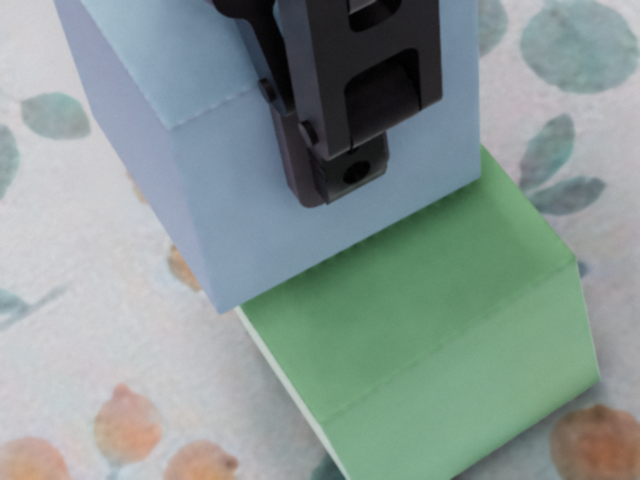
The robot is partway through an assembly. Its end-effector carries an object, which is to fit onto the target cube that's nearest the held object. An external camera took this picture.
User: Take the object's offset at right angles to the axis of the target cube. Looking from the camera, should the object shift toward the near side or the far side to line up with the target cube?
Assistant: Near side
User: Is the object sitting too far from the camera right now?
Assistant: Yes
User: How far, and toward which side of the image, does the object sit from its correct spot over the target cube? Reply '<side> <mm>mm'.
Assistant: left 11mm
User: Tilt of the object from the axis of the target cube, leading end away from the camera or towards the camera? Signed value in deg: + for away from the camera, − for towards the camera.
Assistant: -2
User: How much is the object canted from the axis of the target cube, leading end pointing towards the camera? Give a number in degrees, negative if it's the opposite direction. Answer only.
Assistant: 2
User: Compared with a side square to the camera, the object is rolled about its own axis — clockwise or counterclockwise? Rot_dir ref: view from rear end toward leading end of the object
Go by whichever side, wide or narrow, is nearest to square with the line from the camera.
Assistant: counterclockwise
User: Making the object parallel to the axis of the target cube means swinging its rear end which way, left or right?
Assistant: left
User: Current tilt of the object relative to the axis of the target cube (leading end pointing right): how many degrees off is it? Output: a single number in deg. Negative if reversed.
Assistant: -8
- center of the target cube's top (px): [368, 232]
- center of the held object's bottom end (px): [281, 146]
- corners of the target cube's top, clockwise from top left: [174, 210], [414, 59], [578, 256], [317, 426]
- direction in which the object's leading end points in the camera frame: [0.10, 0.56, 0.82]
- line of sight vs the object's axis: 38 deg
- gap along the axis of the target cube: 8 mm
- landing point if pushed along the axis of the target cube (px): [289, 163]
